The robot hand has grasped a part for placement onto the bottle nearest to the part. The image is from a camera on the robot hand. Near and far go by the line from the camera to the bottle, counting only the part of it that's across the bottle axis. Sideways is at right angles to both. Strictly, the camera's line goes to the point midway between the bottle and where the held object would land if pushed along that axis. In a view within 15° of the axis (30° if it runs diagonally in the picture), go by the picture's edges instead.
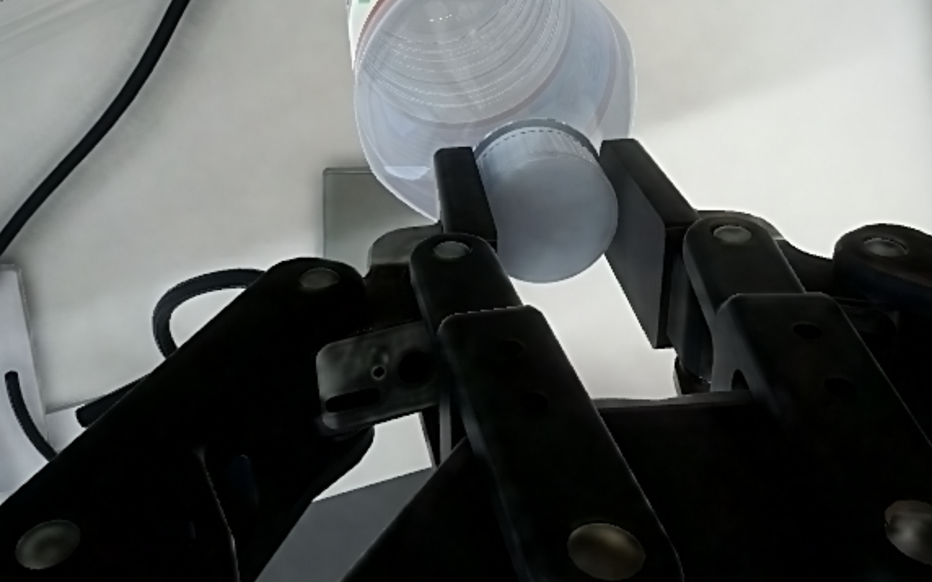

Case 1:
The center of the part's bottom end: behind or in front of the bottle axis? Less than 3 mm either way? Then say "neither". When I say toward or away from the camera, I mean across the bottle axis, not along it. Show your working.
Leading end at (531,184), bottle at (525,170)
Gap along the axis ≈ 8.5 mm
Pushed straight on, it lands at (522,163)
Its miss has a component of 7.2 px toward the viewer
Scale that way ≈ 4.34 px/mm
Offset = 7.2 / 4.34 = 1.7 mm
So: neither

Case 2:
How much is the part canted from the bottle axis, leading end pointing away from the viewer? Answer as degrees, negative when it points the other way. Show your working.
If it were straight, the part would be seen about 31° from end-on
It's seen about 26° from end-on
Its rear end leans 31 - 26 = 5° toward the viewer, so its leading end points away from the viewer
So: +5
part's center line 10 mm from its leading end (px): (540,206)
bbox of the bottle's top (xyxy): [468, 116, 584, 220]
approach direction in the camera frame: [-0.09, -0.44, 0.89]
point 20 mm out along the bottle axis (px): (548,221)
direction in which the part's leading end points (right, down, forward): [-0.04, -0.36, 0.93]
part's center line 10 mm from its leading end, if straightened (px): (542,210)
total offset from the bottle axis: 1.7 mm
